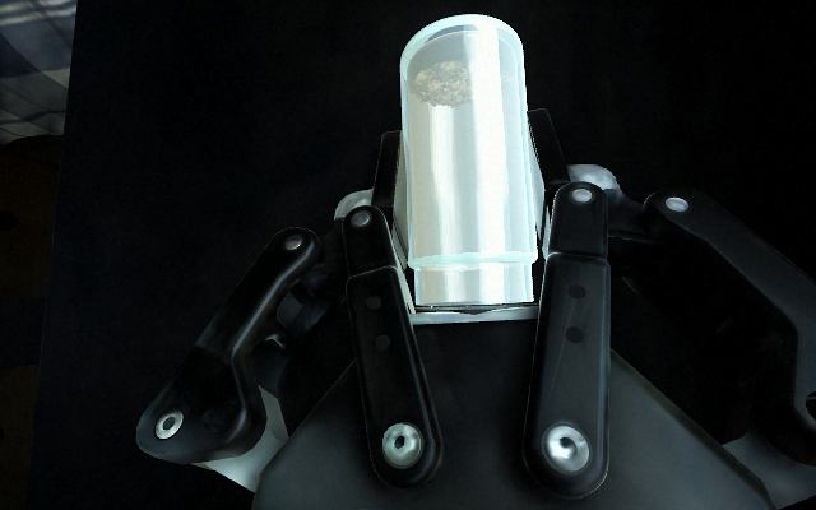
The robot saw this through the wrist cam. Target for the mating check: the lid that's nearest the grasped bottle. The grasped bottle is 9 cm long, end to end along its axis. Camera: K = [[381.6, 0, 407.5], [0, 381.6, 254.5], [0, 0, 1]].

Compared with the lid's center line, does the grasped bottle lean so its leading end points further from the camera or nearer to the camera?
further
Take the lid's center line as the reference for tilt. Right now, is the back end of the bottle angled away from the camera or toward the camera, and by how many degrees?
Toward the camera, 2 degrees
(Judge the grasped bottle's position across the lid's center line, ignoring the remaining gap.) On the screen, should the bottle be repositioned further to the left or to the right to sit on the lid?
It should be repositioned further to the right.
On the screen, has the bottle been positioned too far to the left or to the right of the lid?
It has been positioned too far to the left.
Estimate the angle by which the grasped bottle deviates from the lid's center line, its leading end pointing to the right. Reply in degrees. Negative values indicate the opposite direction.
0
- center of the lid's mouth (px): [478, 305]
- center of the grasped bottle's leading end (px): [473, 302]
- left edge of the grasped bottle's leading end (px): [416, 305]
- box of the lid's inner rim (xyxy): [418, 303, 542, 308]
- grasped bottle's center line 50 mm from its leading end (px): [464, 157]
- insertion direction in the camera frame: [0.04, 0.99, -0.12]
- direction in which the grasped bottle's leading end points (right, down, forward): [0.04, 0.99, -0.09]
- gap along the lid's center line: 1.1 mm
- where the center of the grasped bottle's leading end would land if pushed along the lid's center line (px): [473, 306]
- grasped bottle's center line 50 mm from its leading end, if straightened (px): [464, 158]
